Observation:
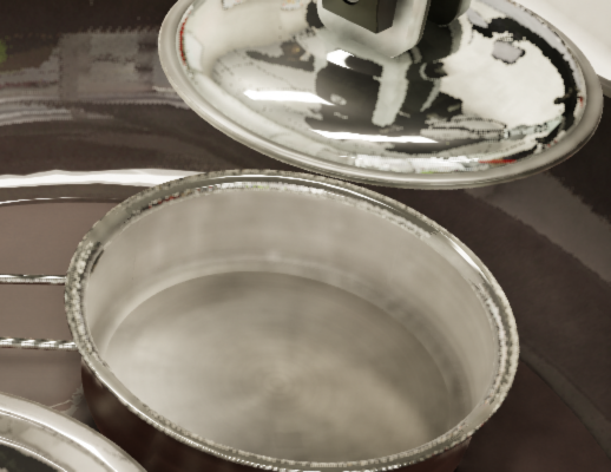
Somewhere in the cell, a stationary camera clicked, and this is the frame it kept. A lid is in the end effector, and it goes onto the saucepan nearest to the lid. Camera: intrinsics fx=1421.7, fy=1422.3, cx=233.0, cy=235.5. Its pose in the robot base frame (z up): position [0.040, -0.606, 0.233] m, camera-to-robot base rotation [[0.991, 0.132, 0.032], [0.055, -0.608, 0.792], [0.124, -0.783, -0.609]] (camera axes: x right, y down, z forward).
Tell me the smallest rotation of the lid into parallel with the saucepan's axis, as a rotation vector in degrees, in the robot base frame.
[1, 2, 0]
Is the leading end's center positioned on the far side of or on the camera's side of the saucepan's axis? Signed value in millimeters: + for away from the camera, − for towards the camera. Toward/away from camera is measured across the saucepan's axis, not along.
30.0
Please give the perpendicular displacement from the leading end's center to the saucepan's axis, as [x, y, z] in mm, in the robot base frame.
[-11.2, -28.9, 0.0]
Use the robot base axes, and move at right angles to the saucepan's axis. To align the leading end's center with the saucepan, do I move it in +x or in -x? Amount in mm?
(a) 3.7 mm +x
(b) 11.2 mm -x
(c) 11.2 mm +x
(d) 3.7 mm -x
b
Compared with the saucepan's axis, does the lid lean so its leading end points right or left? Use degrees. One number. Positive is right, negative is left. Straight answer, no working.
2
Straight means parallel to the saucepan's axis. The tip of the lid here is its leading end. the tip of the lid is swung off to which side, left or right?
right
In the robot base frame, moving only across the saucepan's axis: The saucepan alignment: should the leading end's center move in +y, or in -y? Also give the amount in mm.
28.9 mm -y
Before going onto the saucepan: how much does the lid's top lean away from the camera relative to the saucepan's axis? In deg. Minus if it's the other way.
1
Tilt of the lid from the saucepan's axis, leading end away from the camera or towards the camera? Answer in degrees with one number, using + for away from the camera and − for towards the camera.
-1
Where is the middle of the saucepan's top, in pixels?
[293, 302]
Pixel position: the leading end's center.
[379, 67]
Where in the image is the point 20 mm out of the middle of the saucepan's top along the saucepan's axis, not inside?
[308, 229]
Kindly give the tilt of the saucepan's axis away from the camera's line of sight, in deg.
50
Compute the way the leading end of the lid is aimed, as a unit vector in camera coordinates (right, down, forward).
[-0.10, 0.80, 0.59]
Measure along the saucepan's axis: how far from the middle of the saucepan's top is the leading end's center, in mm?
43.7 mm
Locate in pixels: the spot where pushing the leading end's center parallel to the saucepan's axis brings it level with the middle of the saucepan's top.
[344, 228]
